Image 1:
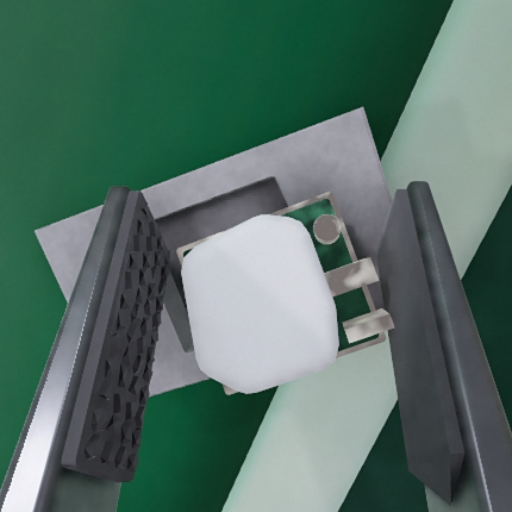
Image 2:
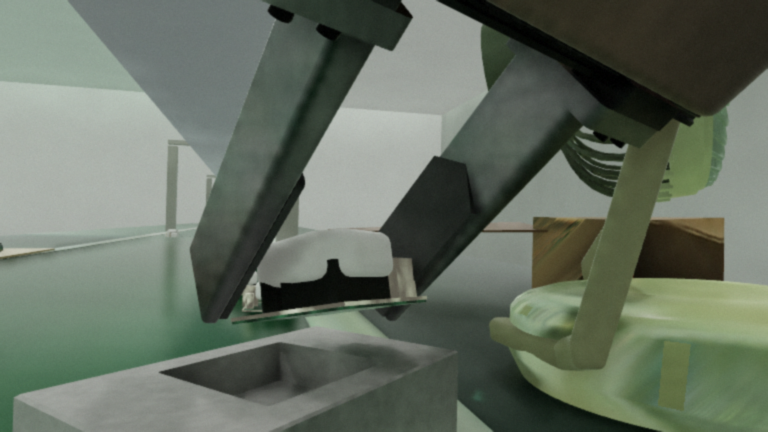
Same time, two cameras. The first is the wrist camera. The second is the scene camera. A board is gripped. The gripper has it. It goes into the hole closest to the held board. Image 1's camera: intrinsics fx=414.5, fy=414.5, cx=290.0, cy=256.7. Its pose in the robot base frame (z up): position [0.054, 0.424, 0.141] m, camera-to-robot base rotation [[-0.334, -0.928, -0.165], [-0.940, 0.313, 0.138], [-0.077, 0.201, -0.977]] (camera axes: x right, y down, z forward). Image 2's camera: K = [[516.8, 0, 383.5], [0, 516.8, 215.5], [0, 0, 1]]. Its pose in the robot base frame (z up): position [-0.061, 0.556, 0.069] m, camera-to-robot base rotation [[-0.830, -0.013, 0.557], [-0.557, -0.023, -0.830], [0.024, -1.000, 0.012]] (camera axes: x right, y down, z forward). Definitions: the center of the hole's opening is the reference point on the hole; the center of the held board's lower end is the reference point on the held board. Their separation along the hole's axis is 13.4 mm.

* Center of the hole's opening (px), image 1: (229, 268)
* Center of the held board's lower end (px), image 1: (282, 292)
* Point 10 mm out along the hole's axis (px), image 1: (221, 277)
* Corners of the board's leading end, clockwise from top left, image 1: (177, 249), (337, 189), (392, 337), (227, 393)
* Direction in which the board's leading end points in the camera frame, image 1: [0.08, 0.02, 1.00]
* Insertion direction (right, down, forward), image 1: [0.08, -0.20, 0.98]
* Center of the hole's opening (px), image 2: (277, 366)
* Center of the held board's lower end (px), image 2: (335, 312)
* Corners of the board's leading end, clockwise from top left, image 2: (229, 324), (343, 309), (431, 301), (330, 314)
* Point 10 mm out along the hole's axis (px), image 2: (278, 328)
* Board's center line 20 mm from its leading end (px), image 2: (328, 241)
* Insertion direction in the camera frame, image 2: [-0.02, 1.00, -0.01]
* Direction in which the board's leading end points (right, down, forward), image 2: [0.12, 0.98, -0.19]
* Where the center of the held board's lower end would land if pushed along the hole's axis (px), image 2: (334, 360)
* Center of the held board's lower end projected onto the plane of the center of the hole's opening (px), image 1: (287, 278)
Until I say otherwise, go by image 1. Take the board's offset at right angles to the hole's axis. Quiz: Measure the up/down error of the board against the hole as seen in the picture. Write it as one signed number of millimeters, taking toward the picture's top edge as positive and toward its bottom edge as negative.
-3 mm
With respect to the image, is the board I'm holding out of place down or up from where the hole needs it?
down
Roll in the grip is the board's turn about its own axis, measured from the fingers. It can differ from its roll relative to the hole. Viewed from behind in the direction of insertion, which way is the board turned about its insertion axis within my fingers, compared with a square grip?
Anticlockwise
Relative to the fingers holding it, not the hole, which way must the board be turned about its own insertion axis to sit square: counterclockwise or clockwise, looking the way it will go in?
Clockwise
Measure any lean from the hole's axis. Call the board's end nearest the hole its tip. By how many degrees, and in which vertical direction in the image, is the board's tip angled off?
13.0° down
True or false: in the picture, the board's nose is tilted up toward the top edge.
False
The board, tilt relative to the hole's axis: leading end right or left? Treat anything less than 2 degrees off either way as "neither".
neither
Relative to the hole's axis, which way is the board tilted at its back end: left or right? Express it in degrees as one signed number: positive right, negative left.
-0.6
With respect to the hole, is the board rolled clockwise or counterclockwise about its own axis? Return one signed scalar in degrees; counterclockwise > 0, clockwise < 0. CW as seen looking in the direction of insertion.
1.4
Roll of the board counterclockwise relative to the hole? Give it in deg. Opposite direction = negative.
1.4
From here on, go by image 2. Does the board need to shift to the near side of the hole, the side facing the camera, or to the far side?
near
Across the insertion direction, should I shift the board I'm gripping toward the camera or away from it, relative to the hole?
I should shift it toward the camera.
